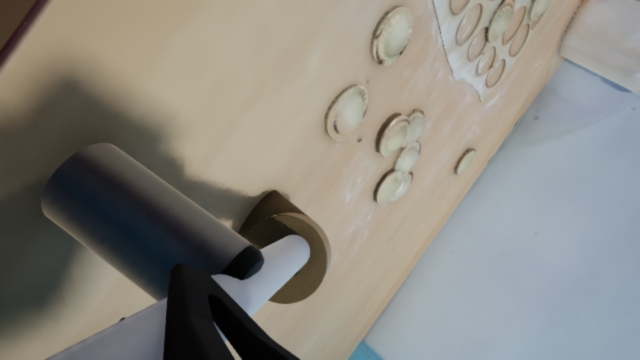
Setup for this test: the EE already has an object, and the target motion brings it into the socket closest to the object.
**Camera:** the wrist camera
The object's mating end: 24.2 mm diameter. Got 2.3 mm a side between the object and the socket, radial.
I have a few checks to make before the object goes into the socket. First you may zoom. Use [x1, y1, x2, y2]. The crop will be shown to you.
[230, 200, 350, 320]
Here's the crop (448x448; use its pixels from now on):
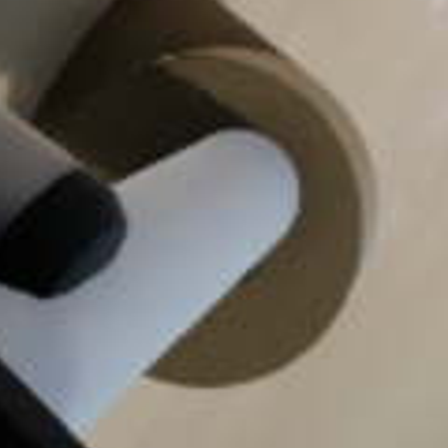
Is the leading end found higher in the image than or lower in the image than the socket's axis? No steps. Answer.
higher
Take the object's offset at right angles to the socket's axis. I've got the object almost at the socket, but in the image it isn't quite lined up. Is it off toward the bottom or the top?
top
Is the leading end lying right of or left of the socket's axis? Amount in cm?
right, 0.9 cm
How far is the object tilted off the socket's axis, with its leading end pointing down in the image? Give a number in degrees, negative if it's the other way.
1
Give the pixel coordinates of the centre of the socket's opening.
[198, 222]
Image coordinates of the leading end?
[238, 192]
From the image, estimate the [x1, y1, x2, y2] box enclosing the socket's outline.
[127, 149, 270, 295]
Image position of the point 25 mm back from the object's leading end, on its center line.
[208, 213]
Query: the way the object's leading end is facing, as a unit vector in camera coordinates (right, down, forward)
[0.15, 0.01, 0.99]
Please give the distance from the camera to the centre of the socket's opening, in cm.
32.0 cm
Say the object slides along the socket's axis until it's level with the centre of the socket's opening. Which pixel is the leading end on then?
[241, 189]
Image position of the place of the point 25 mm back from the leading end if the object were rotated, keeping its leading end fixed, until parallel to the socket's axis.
[207, 216]
